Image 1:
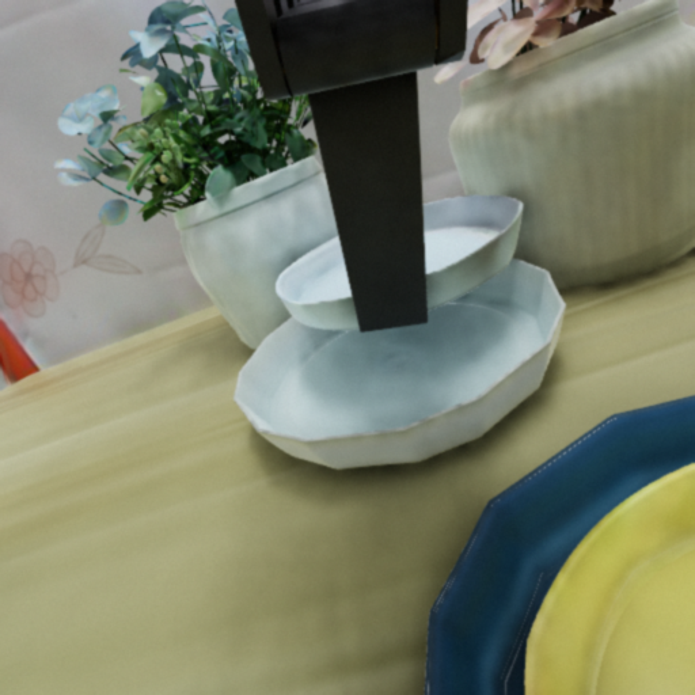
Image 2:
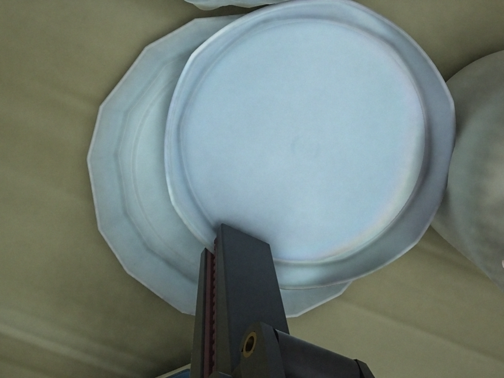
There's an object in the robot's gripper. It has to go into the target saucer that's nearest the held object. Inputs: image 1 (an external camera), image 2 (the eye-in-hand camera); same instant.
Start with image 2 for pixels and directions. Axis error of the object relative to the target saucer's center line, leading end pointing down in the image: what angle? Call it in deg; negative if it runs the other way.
-1

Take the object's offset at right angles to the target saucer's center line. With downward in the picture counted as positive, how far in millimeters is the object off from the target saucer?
-15.2 mm
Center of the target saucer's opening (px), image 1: [383, 325]
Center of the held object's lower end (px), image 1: [398, 274]
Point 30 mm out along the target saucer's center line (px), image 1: [360, 260]
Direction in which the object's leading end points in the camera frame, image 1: [0.34, 0.82, 0.45]
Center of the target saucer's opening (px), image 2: [249, 179]
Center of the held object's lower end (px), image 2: [304, 147]
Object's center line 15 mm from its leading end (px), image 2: [310, 153]
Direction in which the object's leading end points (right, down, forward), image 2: [-0.03, -0.24, 0.97]
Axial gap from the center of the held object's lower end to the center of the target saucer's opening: 11.1 mm
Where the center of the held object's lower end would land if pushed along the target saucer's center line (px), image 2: [301, 143]
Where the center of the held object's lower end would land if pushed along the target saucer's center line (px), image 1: [405, 296]
